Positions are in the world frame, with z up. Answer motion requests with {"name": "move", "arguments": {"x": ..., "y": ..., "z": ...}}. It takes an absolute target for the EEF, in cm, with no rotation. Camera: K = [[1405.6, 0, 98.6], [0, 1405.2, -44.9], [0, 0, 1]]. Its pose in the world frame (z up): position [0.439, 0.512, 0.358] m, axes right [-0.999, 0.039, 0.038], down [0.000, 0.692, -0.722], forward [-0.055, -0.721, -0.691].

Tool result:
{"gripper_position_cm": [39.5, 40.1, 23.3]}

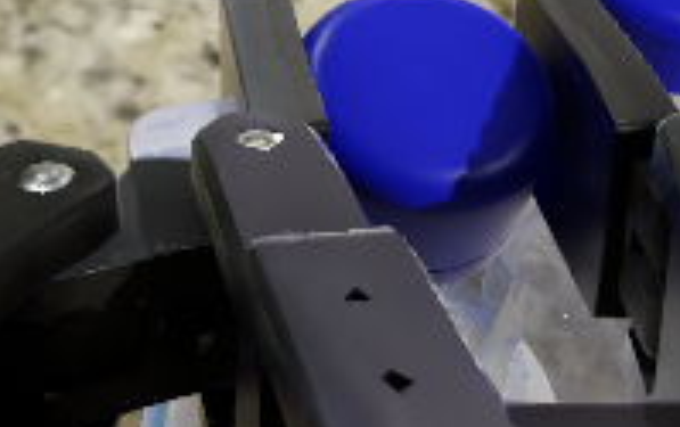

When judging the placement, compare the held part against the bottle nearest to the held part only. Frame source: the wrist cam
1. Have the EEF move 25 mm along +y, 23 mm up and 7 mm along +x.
{"name": "move", "arguments": {"x": 40.2, "y": 42.6, "z": 25.6}}
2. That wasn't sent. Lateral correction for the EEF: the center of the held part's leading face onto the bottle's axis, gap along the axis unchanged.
{"name": "move", "arguments": {"x": 39.0, "y": 40.8, "z": 23.3}}
